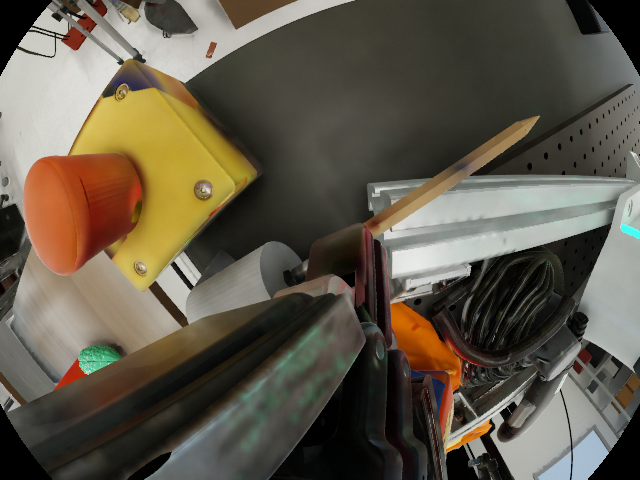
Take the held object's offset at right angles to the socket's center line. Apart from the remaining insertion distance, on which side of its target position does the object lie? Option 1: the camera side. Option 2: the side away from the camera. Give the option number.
2
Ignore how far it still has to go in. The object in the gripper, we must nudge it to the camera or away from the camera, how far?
To the camera, 1.9 mm.
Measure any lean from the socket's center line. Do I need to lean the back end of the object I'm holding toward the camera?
Yes.
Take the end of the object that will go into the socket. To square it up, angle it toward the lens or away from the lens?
Away from the lens
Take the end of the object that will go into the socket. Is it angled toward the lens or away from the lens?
Toward the lens
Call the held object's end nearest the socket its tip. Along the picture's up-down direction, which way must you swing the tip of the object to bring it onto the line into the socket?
Upward
